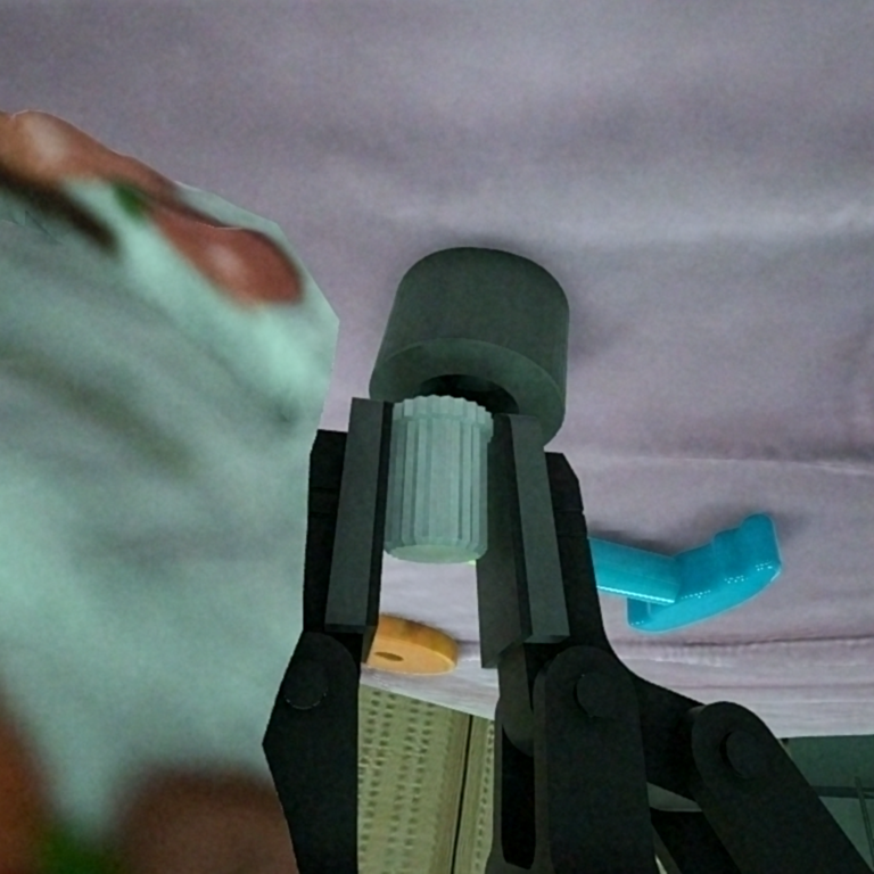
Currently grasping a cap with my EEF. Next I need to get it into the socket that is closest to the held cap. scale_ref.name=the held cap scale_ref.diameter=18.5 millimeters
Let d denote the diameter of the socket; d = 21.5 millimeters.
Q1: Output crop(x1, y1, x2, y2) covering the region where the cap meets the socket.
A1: crop(220, 200, 600, 580)
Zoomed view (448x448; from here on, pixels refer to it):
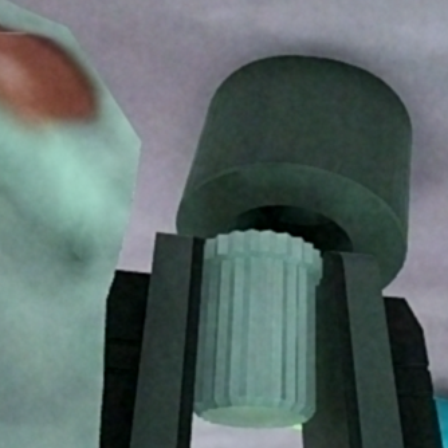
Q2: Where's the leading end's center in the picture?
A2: [258, 259]
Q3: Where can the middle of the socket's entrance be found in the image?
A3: [288, 248]
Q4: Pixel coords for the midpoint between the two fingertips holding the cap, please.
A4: [256, 317]
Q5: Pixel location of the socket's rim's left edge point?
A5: [224, 236]
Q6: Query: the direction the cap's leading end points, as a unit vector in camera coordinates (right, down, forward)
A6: [0.03, -0.92, 0.40]
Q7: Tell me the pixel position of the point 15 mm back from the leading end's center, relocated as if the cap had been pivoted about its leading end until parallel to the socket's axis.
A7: [240, 348]
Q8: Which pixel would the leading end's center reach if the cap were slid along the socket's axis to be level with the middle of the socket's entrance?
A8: [268, 206]
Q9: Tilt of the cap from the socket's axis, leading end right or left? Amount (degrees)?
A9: 8 degrees left
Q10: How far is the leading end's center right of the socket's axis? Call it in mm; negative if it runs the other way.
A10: -4.3
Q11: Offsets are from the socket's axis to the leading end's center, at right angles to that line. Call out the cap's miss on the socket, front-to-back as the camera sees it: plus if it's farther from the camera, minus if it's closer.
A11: -9.6 mm
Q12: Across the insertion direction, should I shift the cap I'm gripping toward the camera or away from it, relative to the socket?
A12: I should shift it away from the camera.
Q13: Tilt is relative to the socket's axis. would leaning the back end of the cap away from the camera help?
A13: no
